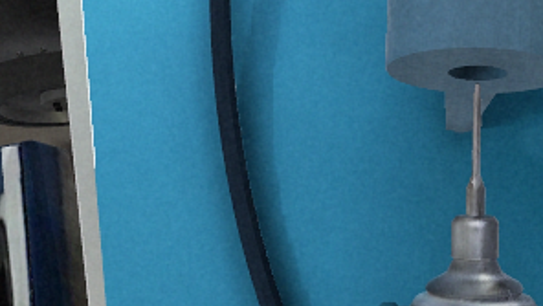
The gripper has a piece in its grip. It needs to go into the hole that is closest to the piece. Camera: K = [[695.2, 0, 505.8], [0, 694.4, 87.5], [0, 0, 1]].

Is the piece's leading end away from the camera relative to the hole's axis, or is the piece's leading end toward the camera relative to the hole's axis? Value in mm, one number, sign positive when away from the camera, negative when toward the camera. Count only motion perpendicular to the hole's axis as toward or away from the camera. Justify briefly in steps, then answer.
Leading end at (477,82), hole at (477,73)
Gap along the axis ≈ 2.8 mm
Pushed straight in, it lands at (477,69)
Its miss has a component of 4.0 px toward the camera
Scale that way ≈ 1.24 px/mm
Offset = 4.0 / 1.24 = 3.2 mm
=> -3.2
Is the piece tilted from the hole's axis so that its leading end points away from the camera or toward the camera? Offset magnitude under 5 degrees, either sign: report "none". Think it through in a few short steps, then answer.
If it were straight, the piece would be seen about 76° from end-on
It's seen about 84° from end-on
Its back end leans 84 - 76 = 8° away from the camera, so its leading end points toward the camera
=> Toward
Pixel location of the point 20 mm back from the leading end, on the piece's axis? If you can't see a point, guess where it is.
(475,183)
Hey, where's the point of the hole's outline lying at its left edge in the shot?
(447,72)
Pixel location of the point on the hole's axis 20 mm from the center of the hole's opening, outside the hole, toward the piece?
(476,170)
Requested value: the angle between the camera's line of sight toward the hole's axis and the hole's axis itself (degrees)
76
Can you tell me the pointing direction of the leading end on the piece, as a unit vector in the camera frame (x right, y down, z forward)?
[0.01, -1.00, 0.09]
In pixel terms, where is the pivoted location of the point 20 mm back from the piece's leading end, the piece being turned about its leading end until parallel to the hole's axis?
(476,183)
